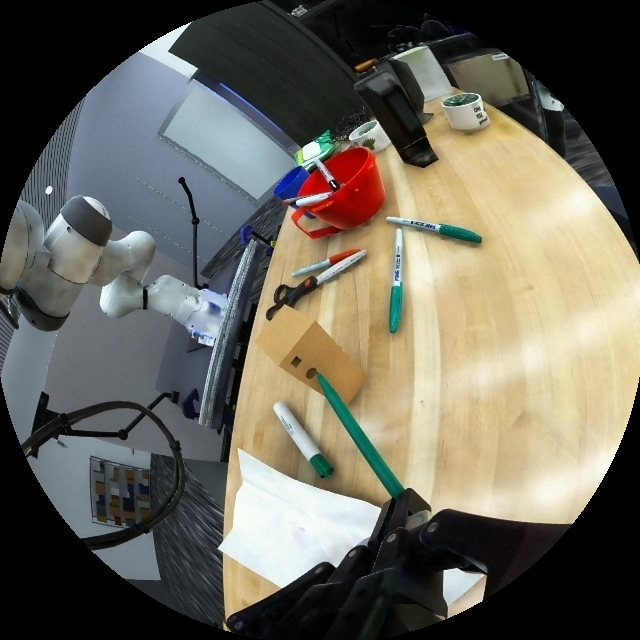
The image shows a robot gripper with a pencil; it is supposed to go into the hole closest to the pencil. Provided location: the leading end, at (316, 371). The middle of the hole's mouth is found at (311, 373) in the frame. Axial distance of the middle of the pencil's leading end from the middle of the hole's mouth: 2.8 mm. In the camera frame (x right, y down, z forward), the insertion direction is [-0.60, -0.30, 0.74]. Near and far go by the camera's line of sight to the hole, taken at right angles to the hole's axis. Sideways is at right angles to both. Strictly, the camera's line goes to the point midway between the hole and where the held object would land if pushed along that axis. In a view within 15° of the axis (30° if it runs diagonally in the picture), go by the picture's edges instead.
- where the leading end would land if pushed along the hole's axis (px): (314, 370)
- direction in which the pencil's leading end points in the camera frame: [-0.43, -0.51, 0.74]
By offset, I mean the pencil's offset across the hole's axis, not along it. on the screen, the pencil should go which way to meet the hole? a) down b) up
a
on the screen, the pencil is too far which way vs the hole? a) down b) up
b
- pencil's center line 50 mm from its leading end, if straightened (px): (363, 407)
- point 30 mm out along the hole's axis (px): (336, 393)
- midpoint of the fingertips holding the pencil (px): (407, 504)
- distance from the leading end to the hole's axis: 4 mm
